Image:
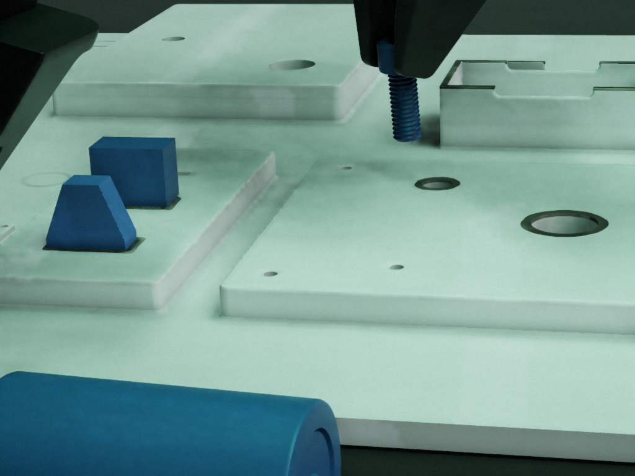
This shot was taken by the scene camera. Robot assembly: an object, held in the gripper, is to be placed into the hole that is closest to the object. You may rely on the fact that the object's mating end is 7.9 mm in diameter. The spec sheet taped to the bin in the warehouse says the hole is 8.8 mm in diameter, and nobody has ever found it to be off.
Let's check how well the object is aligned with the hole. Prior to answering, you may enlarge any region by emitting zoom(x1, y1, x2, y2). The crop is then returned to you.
zoom(340, 40, 500, 200)
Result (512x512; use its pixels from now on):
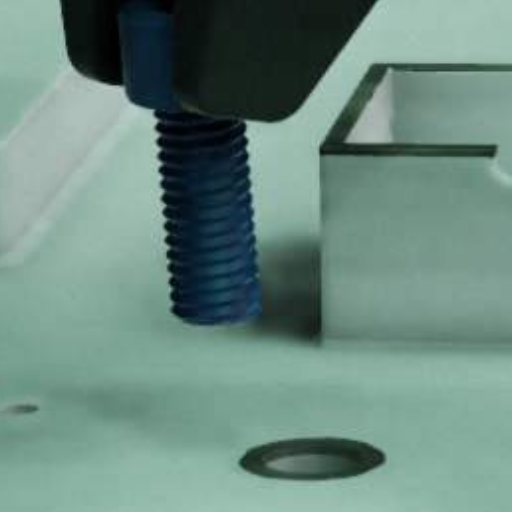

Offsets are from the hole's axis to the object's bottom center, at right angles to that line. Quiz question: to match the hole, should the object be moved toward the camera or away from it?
Toward it

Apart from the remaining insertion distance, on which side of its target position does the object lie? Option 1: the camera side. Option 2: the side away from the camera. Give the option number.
2

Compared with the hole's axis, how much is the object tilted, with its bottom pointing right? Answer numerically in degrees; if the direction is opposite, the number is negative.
3.3

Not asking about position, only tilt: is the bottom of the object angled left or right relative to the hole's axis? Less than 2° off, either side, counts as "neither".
right

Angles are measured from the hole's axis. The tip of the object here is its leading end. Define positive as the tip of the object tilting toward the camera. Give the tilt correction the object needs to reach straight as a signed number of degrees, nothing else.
3.5
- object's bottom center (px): (216, 312)
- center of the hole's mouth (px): (312, 458)
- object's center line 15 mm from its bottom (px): (202, 147)
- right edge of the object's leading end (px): (262, 308)
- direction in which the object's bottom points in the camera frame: [0.10, 0.92, 0.37]
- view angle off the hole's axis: 73.2°
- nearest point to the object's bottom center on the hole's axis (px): (310, 318)
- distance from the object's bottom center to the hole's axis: 9 mm
